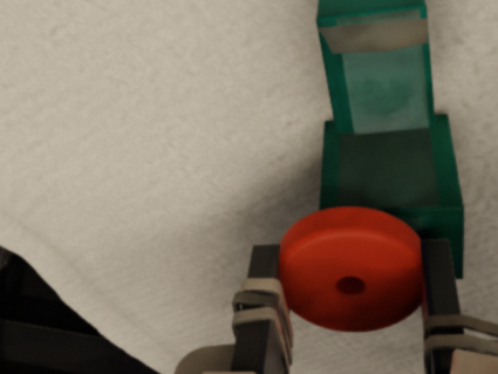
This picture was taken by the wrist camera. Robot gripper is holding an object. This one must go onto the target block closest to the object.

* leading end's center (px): (351, 256)
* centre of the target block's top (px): (392, 251)
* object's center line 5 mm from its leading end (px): (351, 272)
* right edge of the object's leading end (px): (426, 257)
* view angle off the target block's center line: 48 degrees
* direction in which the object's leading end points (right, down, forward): [0.07, -0.58, 0.81]
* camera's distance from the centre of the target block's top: 18.1 cm

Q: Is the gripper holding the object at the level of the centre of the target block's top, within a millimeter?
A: no
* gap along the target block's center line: 4.5 mm
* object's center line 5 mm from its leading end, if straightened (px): (351, 272)
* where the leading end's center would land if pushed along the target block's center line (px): (351, 243)

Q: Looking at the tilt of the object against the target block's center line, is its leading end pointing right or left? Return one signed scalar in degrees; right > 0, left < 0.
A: +1

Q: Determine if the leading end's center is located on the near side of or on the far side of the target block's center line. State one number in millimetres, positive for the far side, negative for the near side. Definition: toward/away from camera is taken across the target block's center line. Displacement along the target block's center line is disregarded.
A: -3.2

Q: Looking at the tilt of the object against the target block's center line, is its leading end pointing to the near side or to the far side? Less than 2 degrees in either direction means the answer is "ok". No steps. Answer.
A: ok
